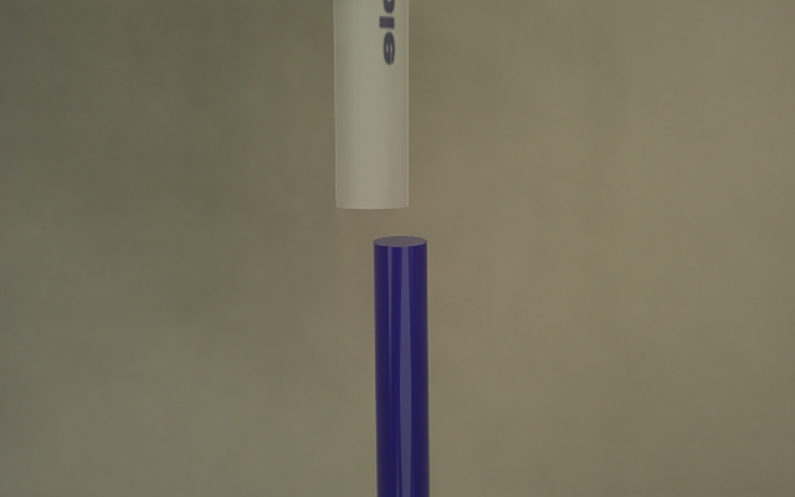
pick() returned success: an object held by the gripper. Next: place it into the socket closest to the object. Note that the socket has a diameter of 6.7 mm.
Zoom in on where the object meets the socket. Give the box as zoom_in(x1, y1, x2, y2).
zoom_in(230, 117, 610, 497)
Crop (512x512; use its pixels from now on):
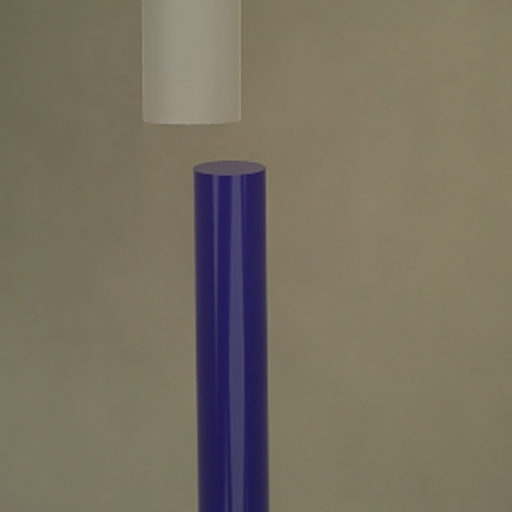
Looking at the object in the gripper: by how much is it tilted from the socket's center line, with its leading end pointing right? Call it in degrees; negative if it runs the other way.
-1
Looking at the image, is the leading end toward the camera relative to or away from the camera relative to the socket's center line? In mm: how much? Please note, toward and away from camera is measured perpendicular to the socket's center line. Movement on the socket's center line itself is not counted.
2.9 mm toward
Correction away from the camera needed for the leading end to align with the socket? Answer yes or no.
Yes
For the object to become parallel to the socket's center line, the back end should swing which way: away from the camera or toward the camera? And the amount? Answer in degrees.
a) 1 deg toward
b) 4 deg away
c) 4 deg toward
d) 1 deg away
c
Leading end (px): (229, 167)
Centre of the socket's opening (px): (192, 120)
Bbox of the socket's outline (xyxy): [151, 116, 232, 123]
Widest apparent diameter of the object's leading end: 73 px
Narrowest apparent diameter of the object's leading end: 15 px
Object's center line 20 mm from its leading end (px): (232, 396)
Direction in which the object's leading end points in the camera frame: [-0.01, -0.98, -0.21]
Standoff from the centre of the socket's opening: 3.7 mm
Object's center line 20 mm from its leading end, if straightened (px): (229, 402)
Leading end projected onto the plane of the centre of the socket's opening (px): (229, 122)
